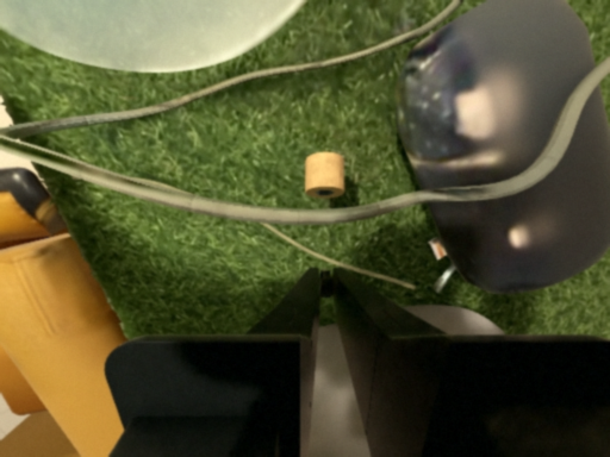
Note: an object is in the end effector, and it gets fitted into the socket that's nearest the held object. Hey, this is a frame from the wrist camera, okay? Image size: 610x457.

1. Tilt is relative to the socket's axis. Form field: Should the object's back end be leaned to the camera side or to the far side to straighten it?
The back end should be leaned 15° to the camera side.
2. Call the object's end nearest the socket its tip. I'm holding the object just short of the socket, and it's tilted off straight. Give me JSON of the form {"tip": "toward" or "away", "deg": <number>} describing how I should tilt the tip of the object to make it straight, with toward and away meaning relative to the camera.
{"tip": "away", "deg": 15}
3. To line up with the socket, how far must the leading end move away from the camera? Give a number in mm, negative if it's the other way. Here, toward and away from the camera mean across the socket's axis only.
4.2
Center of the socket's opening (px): (324, 192)
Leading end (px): (325, 270)
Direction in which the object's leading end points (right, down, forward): [0.01, -0.99, -0.12]
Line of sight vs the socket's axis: 73 degrees
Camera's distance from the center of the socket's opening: 12.0 cm
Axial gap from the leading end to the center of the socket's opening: 37.2 mm
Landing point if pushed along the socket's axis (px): (325, 190)
